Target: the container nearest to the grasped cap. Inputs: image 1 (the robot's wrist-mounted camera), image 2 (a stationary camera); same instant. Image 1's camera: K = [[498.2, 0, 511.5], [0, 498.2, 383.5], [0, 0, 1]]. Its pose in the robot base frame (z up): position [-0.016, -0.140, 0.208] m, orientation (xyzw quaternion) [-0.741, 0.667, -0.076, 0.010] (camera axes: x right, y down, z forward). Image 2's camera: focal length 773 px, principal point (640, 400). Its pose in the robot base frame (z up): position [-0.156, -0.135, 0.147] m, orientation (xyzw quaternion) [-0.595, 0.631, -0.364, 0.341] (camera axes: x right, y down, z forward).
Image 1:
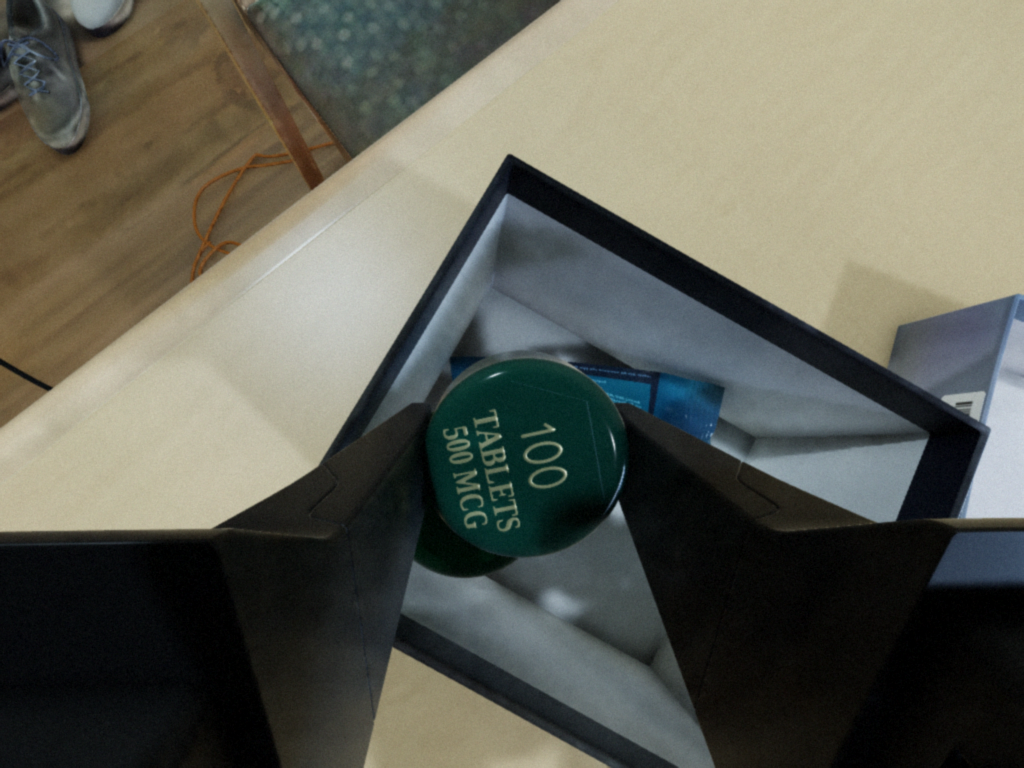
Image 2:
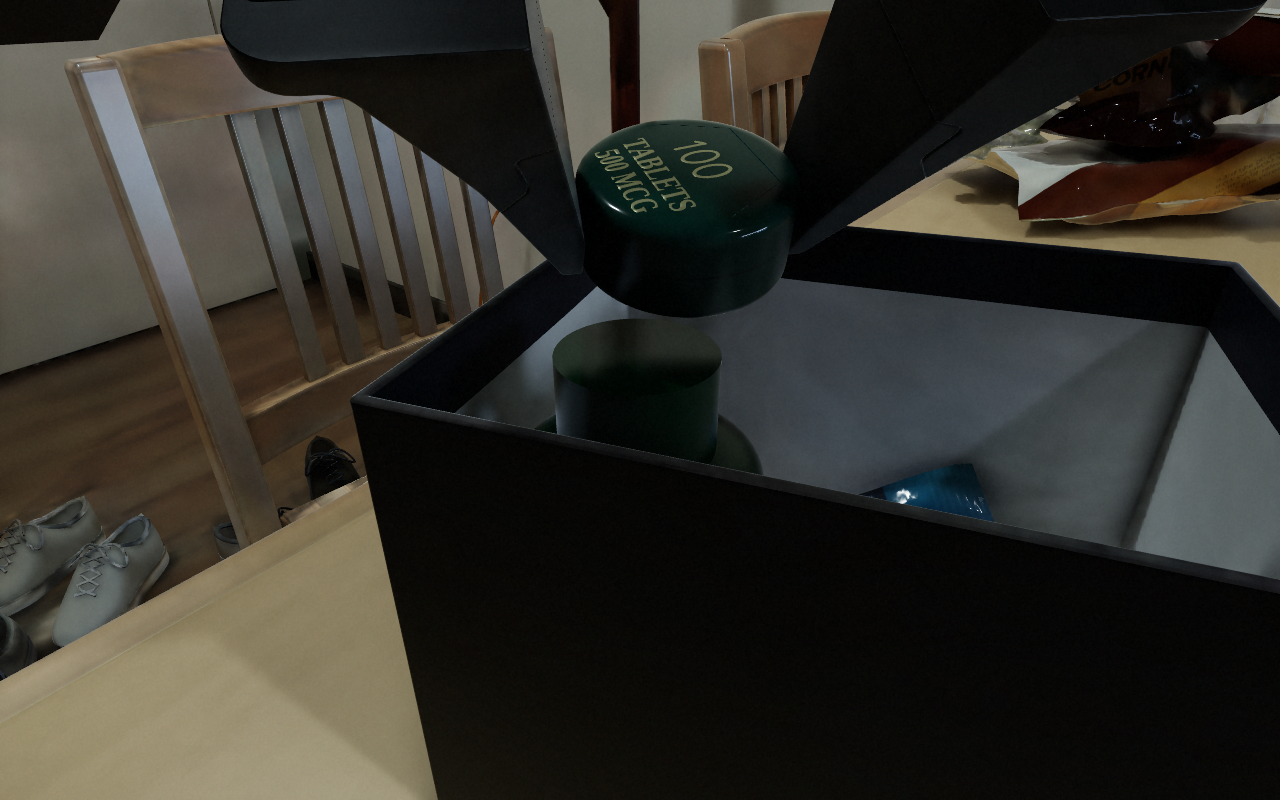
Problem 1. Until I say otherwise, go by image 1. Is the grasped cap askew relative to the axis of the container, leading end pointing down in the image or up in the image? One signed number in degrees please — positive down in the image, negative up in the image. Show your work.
Leading end at (520, 437)
10 mm back along its center line: (524, 451)
If it were straight, that would be at (526, 437)
The difference has a component of 14.6 px down in the image
At about 4.95 px/mm, that's 14.6 / 4.95 = 2.9 mm
Its rear end leans asin(2.9 / 10) = 17° that way, so its leading end points up in the image
So: -17

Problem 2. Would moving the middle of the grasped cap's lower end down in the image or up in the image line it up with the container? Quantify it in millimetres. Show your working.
Leading end at (520, 437), container at (468, 499)
Gap along the axis ≈ 13.6 mm
Pushed straight on, it lands at (514, 438)
Its miss has a component of 61.0 px up in the image
Scale that way ≈ 4.1 px/mm
Offset = 61.0 / 4.1 = 14.9 mm
So: down, 14.9 mm

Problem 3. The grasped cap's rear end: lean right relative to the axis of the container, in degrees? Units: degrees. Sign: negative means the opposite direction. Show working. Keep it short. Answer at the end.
Leading end at (520, 437)
10 mm back along its center line: (524, 451)
If it were straight, that would be at (526, 437)
The difference has a component of 1.8 px left
At about 4.88 px/mm, that's 1.8 / 4.88 = 0.4 mm
Its rear end leans asin(0.4 / 10) = 2° that way, so its leading end points right
So: -2
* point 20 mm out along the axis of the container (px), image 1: (469, 510)
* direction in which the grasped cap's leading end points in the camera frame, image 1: [-0.06, -0.18, 0.98]
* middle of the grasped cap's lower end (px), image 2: (682, 251)
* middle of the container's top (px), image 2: (637, 353)
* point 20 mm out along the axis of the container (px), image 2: (637, 248)
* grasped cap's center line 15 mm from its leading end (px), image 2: (687, 183)
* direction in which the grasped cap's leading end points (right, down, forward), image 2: [-0.01, 0.68, 0.74]
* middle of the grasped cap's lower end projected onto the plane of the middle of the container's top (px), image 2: (680, 316)

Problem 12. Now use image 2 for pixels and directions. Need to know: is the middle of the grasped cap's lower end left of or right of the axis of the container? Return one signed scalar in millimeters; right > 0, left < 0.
8.3
